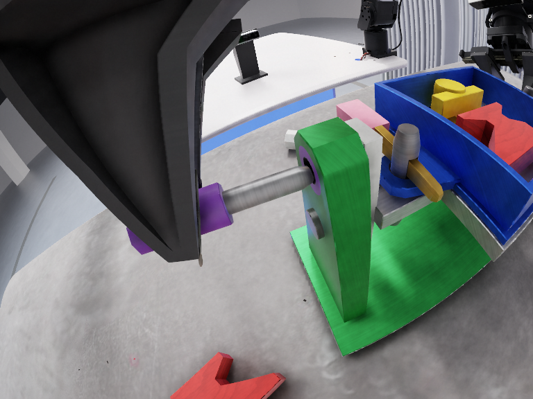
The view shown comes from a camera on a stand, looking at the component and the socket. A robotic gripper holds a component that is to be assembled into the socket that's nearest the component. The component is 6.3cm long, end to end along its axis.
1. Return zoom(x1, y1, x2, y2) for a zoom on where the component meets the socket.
zoom(230, 110, 350, 230)
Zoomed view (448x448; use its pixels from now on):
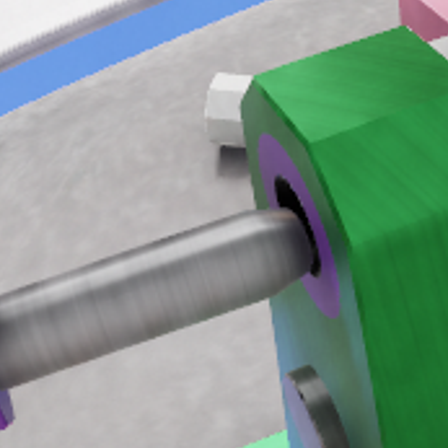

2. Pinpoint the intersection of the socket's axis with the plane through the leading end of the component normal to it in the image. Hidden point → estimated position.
[290, 229]

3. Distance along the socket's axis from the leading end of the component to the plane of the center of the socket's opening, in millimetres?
0.8 mm

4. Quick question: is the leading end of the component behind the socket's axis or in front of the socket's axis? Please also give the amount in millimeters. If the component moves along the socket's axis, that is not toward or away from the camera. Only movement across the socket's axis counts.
2.3 mm in front

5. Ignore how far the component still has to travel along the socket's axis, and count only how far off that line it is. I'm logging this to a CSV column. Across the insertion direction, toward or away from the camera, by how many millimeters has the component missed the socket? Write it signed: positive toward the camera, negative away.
2.3

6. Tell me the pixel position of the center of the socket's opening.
[298, 226]

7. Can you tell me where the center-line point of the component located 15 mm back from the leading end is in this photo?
[140, 294]

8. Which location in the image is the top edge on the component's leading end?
[288, 204]

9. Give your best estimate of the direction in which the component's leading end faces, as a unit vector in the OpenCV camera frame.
[0.94, -0.33, 0.05]

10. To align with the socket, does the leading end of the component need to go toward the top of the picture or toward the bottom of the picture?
Up

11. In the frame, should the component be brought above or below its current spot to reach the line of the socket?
Above

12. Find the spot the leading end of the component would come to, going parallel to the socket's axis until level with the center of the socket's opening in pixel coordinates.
[308, 236]

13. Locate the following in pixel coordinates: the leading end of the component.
[300, 239]
